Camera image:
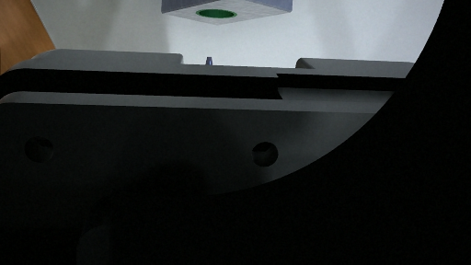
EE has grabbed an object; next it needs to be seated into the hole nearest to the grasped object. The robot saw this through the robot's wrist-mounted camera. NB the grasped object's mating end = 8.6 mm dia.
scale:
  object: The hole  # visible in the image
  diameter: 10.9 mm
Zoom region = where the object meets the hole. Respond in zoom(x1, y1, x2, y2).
zoom(170, 0, 270, 100)
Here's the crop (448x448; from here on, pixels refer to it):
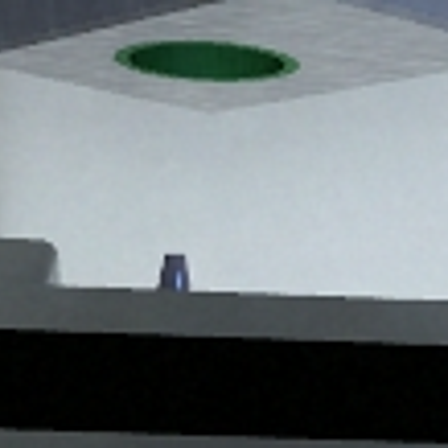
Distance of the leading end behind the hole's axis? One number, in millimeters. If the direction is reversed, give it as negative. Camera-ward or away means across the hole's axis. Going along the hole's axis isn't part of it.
-2
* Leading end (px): (175, 254)
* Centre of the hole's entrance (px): (206, 62)
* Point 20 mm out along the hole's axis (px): (194, 352)
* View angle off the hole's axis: 78°
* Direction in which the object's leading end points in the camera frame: [0.03, -1.00, -0.07]
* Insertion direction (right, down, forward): [0.04, -1.00, -0.01]
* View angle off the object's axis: 86°
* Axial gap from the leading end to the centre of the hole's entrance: 14 mm
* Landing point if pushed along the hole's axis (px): (183, 54)
